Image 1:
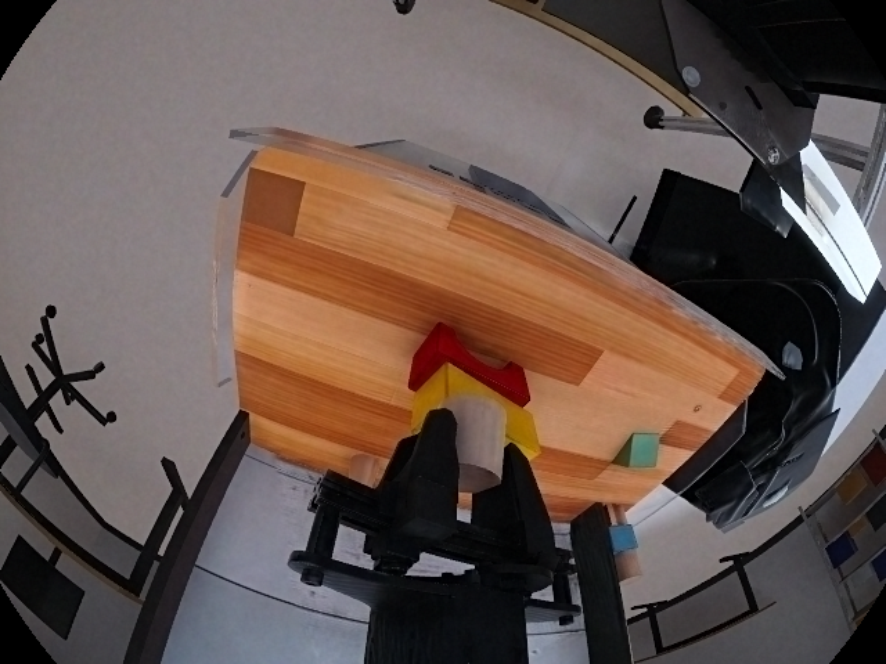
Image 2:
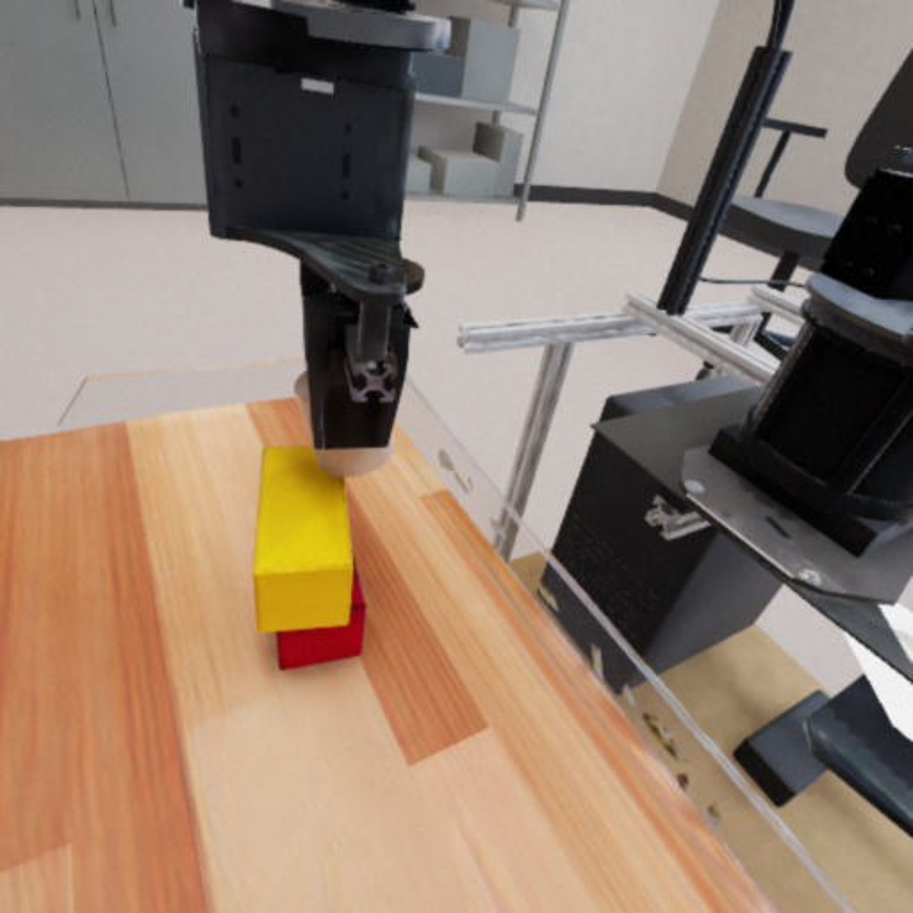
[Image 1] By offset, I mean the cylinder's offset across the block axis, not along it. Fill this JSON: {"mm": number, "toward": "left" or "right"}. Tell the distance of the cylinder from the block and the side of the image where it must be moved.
{"mm": 2.2, "toward": "right"}
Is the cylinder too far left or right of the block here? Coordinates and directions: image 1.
left
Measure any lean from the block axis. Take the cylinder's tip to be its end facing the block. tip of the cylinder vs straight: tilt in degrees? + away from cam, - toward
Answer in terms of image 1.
-10°
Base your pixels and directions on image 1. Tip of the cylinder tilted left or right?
Right
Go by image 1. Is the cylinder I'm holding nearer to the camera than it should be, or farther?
It's nearer than it should be.
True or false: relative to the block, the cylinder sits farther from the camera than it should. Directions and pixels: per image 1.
False
